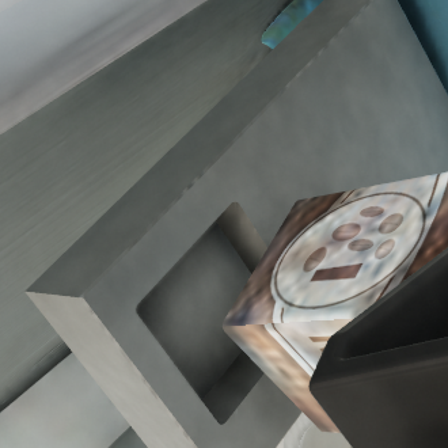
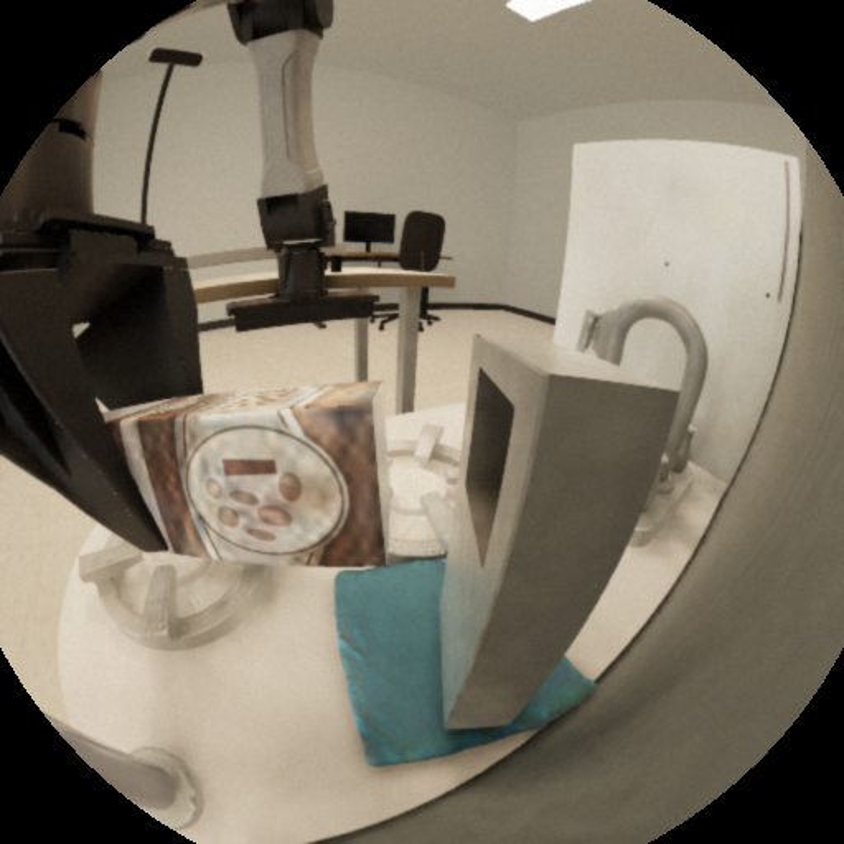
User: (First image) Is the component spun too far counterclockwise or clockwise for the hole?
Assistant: Counterclockwise
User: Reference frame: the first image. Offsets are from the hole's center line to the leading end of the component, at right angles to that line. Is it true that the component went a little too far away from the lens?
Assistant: Yes
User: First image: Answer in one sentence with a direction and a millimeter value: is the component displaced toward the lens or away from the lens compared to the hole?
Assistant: It is displaced 4.6 mm away from the lens.
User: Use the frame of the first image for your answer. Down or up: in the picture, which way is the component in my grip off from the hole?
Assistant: up
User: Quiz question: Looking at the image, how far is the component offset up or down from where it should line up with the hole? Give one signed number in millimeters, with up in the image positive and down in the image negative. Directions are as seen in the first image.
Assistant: +1.4 mm
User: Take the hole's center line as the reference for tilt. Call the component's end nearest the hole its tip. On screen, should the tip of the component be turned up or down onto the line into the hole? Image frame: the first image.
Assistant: up
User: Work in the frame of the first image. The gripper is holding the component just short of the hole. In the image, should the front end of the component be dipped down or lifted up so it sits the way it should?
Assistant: up
